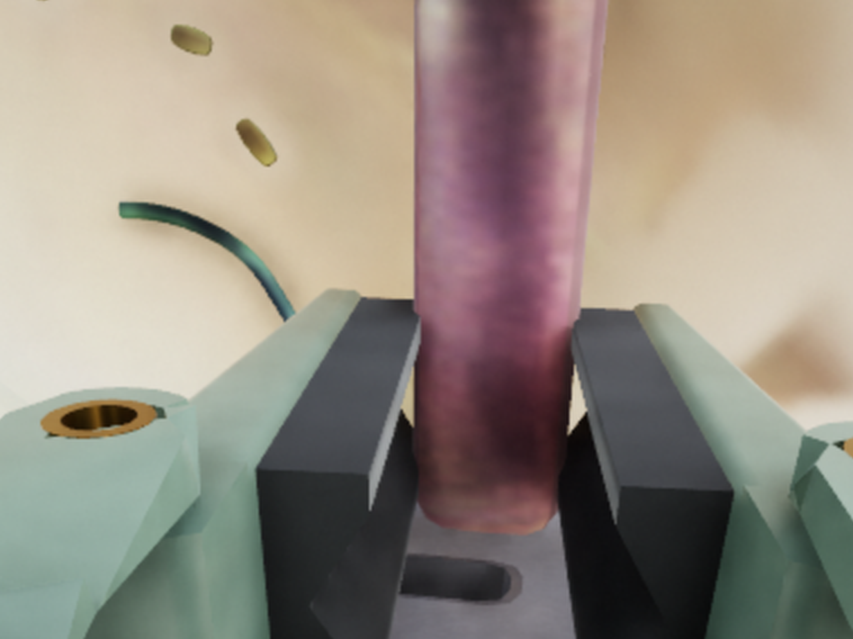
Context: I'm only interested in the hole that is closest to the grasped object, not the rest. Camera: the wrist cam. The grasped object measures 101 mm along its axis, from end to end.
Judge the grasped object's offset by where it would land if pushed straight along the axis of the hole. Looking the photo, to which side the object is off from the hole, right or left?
Right
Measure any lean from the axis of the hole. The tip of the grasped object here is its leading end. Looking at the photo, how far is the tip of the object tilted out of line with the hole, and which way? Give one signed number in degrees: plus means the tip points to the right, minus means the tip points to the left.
4.0°
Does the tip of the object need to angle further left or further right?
Further left
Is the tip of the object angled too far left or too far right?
Too far right
